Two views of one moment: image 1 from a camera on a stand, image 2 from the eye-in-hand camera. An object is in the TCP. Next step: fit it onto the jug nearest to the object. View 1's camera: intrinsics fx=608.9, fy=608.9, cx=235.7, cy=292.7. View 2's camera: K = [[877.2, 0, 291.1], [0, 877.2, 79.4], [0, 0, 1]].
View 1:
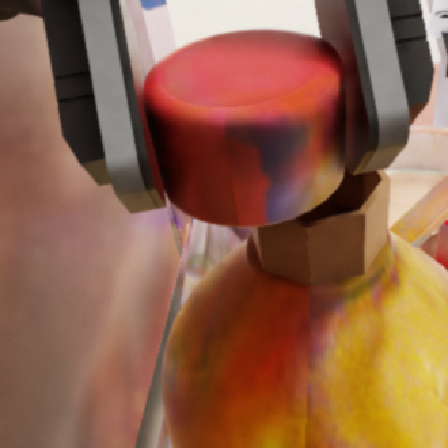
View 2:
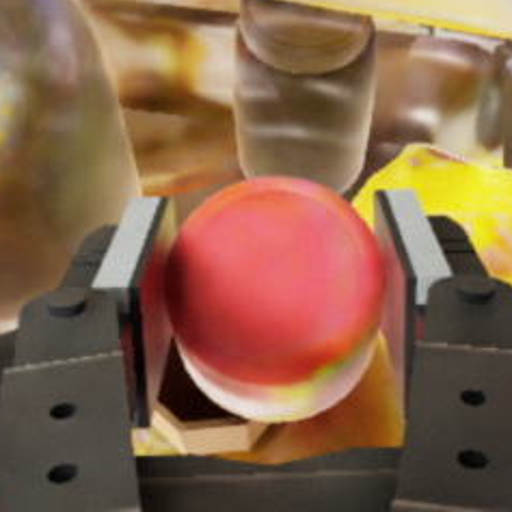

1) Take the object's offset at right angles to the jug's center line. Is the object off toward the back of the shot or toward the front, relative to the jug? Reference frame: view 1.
Toward the front

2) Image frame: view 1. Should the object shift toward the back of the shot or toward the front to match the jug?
Toward the back

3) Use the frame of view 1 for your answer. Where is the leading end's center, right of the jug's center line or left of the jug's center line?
Left

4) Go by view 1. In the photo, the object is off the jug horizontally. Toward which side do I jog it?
The right side
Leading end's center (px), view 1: (253, 173)
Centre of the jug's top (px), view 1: (314, 179)
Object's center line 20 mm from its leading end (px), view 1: (241, 77)
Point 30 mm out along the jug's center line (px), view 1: (306, 36)
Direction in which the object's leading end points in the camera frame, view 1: [0.13, 0.69, 0.71]
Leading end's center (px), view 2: (277, 320)
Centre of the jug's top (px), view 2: (209, 347)
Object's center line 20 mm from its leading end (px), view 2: (275, 273)
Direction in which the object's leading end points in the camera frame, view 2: [0.00, 0.59, 0.80]
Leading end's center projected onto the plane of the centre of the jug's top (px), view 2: (277, 332)
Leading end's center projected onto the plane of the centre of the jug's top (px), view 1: (257, 197)

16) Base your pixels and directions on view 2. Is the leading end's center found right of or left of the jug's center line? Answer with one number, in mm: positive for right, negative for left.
+12.6

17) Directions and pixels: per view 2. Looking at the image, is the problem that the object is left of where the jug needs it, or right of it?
It's right of it.
